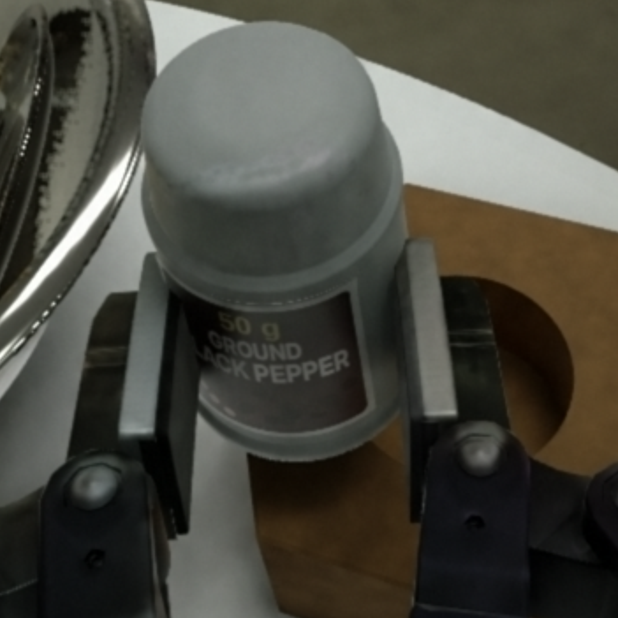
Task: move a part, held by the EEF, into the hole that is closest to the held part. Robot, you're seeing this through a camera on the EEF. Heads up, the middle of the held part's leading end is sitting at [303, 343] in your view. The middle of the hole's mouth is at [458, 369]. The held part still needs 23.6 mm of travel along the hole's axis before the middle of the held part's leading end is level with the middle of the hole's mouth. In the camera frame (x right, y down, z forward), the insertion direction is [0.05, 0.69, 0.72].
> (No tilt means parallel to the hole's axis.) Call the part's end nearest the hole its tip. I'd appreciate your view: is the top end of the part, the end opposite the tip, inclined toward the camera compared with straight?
Yes
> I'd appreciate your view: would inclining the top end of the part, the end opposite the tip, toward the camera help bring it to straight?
No
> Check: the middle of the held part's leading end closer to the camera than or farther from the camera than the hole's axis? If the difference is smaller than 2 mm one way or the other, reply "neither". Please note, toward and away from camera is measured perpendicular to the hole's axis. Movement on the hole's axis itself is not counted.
closer
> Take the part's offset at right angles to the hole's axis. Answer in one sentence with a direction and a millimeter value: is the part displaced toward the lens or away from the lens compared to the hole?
It is displaced 5.6 mm toward the lens.
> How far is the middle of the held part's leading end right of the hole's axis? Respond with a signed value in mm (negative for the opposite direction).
-28.8
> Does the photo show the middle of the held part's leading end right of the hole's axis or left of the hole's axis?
left
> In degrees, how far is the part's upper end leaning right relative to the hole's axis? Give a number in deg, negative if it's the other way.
1
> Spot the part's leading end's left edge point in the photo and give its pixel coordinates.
[180, 353]
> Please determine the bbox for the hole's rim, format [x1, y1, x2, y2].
[345, 275, 573, 478]
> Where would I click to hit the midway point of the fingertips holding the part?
[290, 291]
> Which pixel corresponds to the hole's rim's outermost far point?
[445, 275]
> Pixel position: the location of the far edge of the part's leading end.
[299, 238]
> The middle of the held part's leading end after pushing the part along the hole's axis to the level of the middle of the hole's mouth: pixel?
[315, 408]
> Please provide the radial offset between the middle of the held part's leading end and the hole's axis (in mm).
29.3 mm
